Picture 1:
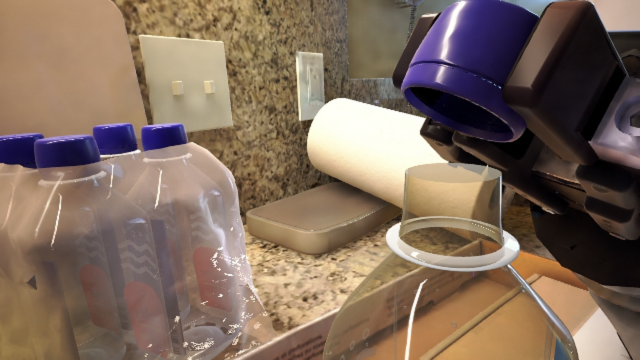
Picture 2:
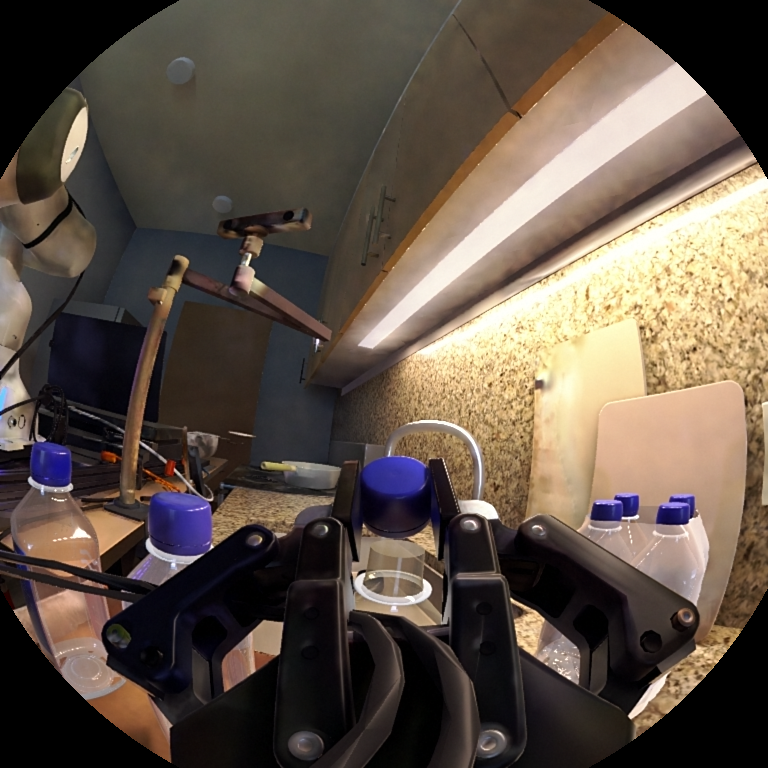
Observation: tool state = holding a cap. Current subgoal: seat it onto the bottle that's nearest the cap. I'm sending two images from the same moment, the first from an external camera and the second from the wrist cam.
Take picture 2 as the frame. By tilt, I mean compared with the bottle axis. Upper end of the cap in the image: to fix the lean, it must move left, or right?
right
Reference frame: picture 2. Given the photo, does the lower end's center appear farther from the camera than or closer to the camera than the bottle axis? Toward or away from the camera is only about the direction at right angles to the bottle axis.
farther
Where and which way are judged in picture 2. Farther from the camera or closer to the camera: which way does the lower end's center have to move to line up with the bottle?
closer
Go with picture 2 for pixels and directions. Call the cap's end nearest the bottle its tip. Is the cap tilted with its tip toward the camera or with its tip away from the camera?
It's tilted 32° with its tip away from the camera.
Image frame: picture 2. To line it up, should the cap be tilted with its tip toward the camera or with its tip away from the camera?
Tilt it 32° with its tip toward the camera.
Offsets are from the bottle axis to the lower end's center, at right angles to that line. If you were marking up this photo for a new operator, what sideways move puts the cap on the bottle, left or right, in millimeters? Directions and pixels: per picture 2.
Right, 2.2 mm
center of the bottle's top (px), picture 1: [451, 171]
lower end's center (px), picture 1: [455, 115]
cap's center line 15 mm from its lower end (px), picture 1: [485, 58]
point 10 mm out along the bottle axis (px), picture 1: [452, 132]
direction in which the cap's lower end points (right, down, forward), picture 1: [-0.46, 0.89, 0.05]
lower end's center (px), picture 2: [396, 514]
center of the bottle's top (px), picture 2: [397, 547]
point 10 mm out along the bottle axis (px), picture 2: [400, 525]
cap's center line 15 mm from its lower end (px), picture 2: [395, 487]
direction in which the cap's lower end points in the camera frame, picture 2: [0.04, 0.95, 0.32]
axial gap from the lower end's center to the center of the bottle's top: 14.4 mm
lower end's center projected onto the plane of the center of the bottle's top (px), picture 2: [392, 546]
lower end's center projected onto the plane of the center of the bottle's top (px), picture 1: [453, 173]
